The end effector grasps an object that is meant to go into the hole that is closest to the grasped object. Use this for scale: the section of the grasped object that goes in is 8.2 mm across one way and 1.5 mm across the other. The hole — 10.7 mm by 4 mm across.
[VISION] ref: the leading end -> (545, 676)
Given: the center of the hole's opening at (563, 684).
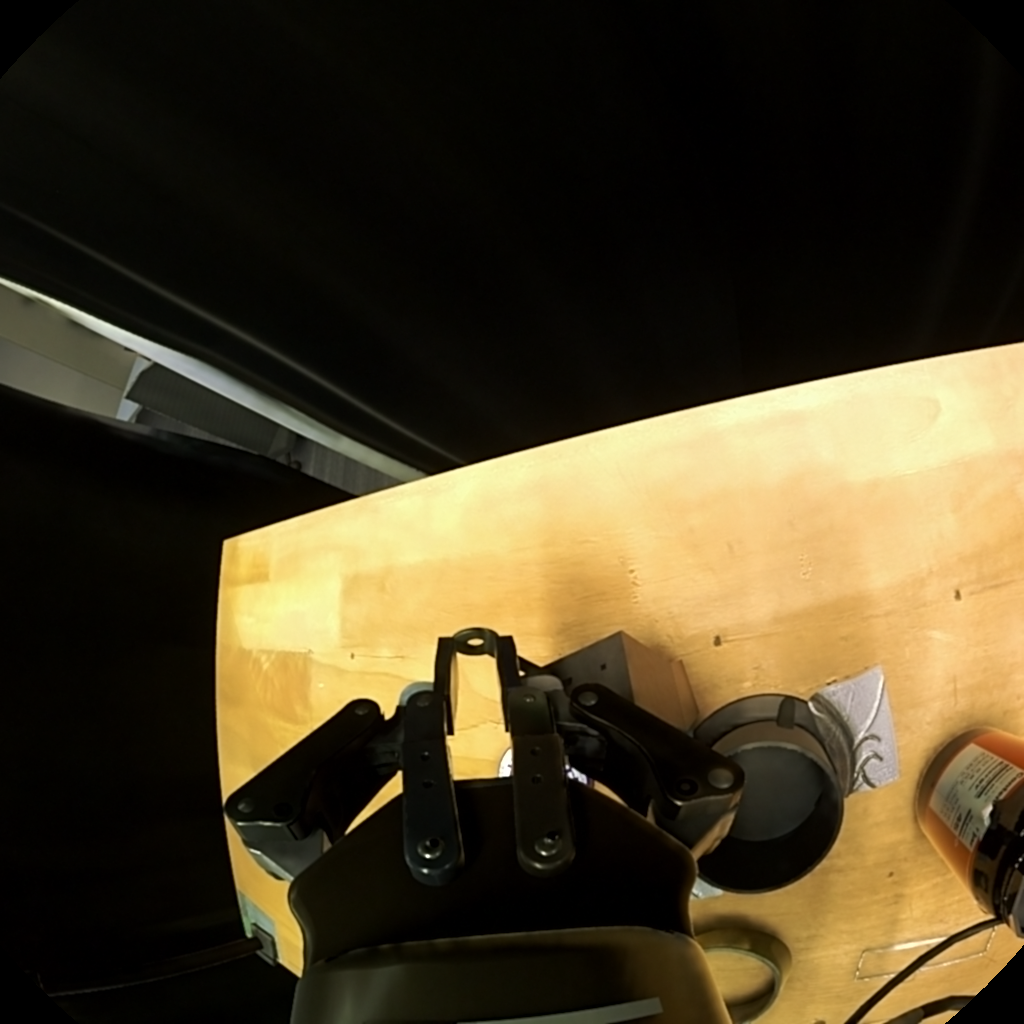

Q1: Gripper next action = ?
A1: Roll the object 4 degrees clockwise, as seen from its tail end. Shift the object 6 mm closer to the camera. Then push it straight in.

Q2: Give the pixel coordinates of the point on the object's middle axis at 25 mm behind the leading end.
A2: (508, 659)

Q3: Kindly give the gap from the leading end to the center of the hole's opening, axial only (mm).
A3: 5

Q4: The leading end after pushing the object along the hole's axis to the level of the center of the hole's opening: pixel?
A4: (553, 680)

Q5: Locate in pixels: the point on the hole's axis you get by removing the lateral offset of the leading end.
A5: (555, 680)

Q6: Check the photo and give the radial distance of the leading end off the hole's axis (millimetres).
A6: 6
